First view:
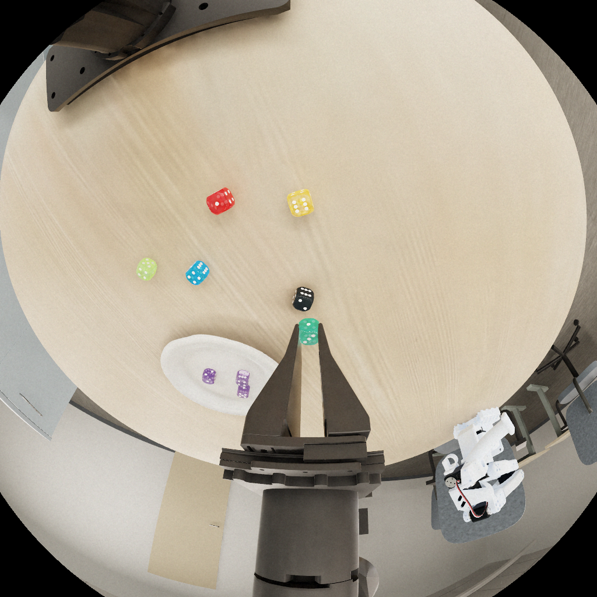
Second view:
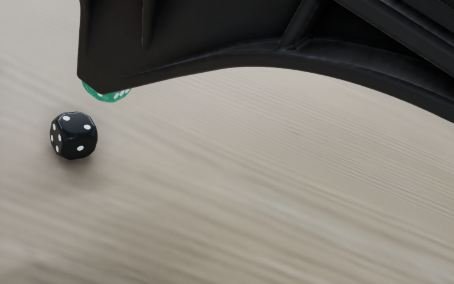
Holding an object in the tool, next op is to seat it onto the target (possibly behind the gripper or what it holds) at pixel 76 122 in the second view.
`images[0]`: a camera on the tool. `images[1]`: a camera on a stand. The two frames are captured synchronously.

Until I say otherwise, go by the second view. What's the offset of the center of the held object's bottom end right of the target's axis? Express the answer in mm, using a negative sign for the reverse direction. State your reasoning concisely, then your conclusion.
Leading end at (104, 90), target at (76, 122)
Gap along the axis ≈ 17.2 mm
Pushed straight on, it lands at (95, 125)
Its miss has a component of 18.8 px right
Scale that way ≈ 2.73 px/mm
Offset = 18.8 / 2.73 = 6.9 mm
Answer: 6.9
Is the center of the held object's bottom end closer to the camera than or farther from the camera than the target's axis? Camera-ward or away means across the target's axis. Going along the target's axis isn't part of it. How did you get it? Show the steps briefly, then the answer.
The second view: leading end at (104, 90), target at (76, 122)
The first view: leading end at (309, 324), target at (302, 304)
Let g be the gap along the axis, d the offset away from the second view's camera, and s the offset to the right in the second view
s ≈ 6.9 mm
In the second view it looks 13.6 mm out along the axis: 0.75 g + 0.66 d - 0.02 s = 13.6
In the first view it looks 14.0 mm out along the axis: 0.61 g - 0.53 d + 0.58 s = 14.0
Solving: g = 17.3 mm, d = 1.1 mm
Answer: Farther
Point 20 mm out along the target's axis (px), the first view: (301, 322)
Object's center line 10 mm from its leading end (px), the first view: (309, 334)
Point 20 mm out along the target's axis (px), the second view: (86, 81)
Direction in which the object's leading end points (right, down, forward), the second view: [-0.38, 0.69, 0.61]
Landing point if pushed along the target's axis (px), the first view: (309, 309)
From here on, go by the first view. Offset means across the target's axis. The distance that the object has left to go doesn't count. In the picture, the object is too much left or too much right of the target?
Too much right
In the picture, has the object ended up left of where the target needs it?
No
